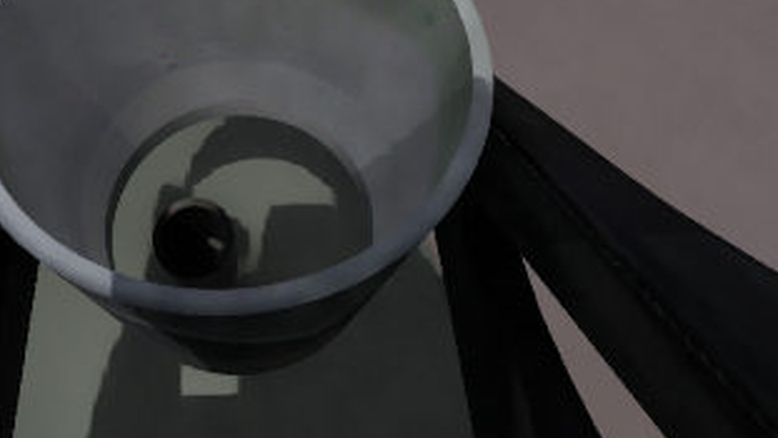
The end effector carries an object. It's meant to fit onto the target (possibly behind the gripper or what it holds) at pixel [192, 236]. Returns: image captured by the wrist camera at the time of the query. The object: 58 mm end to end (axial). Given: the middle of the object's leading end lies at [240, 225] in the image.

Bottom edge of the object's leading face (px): [238, 375]
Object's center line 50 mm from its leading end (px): [228, 85]
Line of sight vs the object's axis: 18.8°
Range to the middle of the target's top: 12.2 cm
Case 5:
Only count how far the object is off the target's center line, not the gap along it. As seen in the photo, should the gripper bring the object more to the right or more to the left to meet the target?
It should bring it more to the left.
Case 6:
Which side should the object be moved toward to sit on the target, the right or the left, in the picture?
left
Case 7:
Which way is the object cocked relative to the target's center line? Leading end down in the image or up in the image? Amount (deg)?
Down, 6.2°
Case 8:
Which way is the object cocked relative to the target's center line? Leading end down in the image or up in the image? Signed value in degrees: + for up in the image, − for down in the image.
-6.2
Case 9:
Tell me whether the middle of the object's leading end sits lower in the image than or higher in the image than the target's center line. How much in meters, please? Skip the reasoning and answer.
Lower, 0.0007 m
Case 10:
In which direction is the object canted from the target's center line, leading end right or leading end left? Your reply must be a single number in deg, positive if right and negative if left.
0.4
